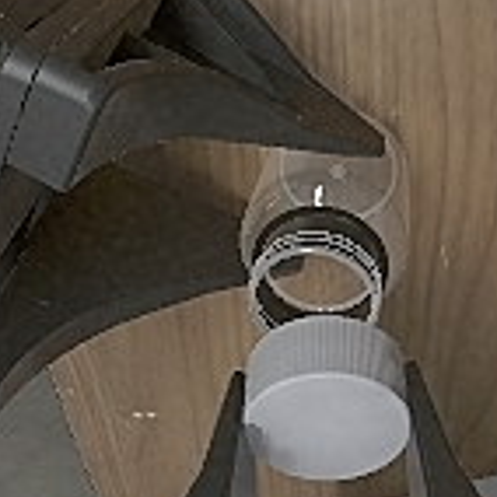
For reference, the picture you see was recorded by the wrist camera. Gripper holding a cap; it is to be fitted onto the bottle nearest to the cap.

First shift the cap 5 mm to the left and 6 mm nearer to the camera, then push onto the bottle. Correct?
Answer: No. Swing the cap's back end 6.7° to the left and 4.6° nearer to the camera, pivoting on its leading end. Then make that move, and push it straight on.
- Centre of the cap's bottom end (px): (322, 370)
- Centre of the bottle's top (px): (312, 304)
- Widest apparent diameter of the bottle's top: 133 px
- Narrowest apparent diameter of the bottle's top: 107 px
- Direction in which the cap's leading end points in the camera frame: [-0.01, -0.68, 0.74]
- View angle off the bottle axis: 36.1°
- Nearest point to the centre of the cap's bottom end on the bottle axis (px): (304, 348)
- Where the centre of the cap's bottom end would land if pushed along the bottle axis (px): (329, 326)
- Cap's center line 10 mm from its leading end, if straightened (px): (318, 400)
